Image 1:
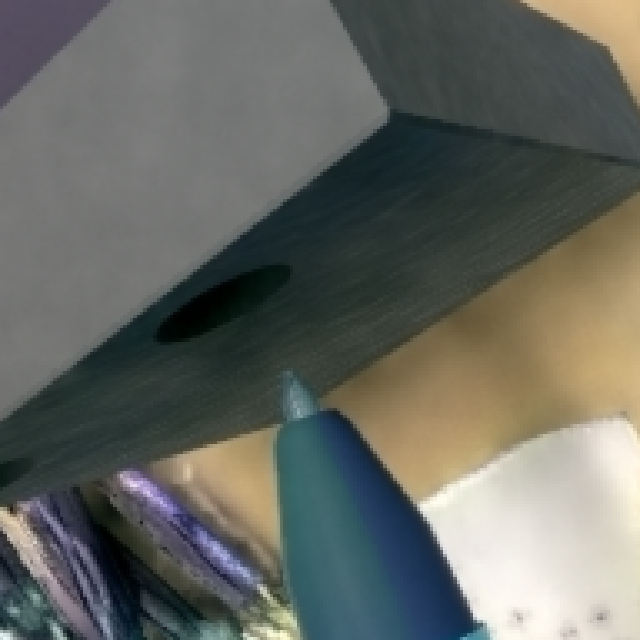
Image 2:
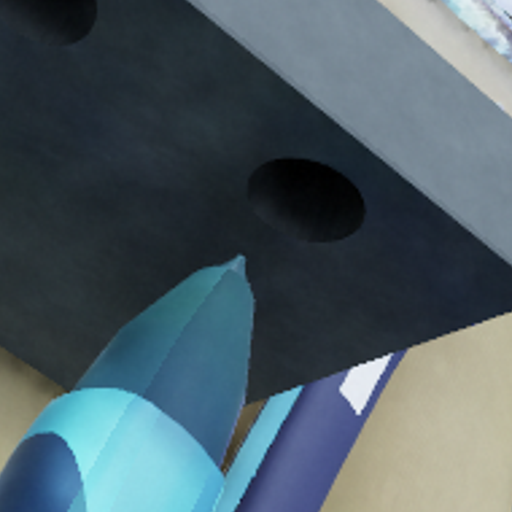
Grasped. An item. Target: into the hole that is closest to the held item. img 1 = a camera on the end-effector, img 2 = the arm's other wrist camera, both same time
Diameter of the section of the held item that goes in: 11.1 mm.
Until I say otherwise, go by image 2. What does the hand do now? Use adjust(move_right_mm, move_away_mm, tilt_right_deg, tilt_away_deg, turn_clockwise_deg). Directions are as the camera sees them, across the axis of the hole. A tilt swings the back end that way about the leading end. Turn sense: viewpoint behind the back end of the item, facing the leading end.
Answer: adjust(4.5, -5.6, 6, 8, 0)
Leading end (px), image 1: (288, 372)
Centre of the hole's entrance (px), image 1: (224, 304)
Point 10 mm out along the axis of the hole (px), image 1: (277, 397)
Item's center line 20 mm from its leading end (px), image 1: (355, 555)
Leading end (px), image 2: (241, 258)
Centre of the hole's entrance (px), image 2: (304, 201)
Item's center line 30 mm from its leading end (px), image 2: (134, 438)
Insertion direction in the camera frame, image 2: [0.40, -0.79, 0.47]
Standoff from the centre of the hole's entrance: 7.3 mm
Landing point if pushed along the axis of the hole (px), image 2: (259, 215)
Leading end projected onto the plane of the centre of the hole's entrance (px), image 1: (252, 308)

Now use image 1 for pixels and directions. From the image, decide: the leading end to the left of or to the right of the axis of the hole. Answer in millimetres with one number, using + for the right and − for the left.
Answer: 2.2

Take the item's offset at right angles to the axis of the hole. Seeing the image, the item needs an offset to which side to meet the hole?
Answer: The left
